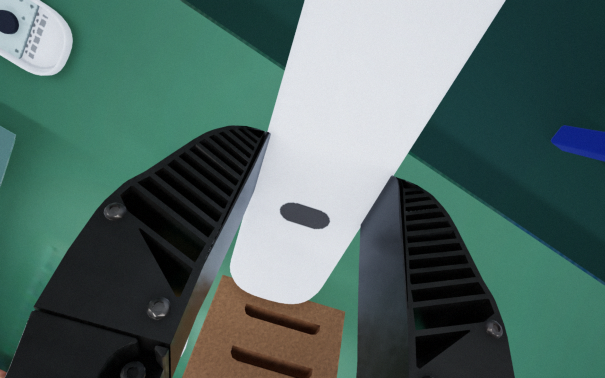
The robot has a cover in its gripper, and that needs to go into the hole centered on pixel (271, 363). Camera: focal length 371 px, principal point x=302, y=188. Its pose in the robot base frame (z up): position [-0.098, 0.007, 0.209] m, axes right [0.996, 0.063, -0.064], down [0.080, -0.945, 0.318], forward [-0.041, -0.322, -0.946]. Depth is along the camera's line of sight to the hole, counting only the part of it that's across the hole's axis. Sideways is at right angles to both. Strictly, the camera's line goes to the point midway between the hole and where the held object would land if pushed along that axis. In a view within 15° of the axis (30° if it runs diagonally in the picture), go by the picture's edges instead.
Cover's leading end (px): x=266, y=296
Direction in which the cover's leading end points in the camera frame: [-0.29, 0.68, 0.67]
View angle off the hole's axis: 17°
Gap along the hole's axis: 27.5 mm
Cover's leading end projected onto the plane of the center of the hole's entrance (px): x=258, y=319
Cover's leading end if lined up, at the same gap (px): x=282, y=344

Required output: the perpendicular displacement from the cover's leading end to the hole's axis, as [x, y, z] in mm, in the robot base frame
[9.2, -11.1, 15.7]

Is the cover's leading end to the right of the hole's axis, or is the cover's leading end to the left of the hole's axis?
Left

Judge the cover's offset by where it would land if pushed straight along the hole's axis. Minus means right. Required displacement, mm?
-14.2 mm

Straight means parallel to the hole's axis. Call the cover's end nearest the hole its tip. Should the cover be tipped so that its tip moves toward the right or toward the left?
Its tip should move toward the right.

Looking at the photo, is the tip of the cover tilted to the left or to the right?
To the left.

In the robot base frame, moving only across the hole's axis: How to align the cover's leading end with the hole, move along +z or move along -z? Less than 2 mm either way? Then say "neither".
+z

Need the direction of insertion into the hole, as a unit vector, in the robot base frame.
[-0.20, -0.85, -0.48]

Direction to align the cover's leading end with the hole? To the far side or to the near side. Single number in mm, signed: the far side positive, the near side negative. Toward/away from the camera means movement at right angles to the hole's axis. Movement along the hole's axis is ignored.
-15.8

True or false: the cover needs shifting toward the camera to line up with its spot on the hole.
True

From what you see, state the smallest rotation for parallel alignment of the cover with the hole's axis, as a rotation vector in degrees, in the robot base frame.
[5, -3, 2]

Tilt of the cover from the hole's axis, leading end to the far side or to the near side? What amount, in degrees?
6° to the near side

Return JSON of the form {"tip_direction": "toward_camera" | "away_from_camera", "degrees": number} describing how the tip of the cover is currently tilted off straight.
{"tip_direction": "toward_camera", "degrees": 6}
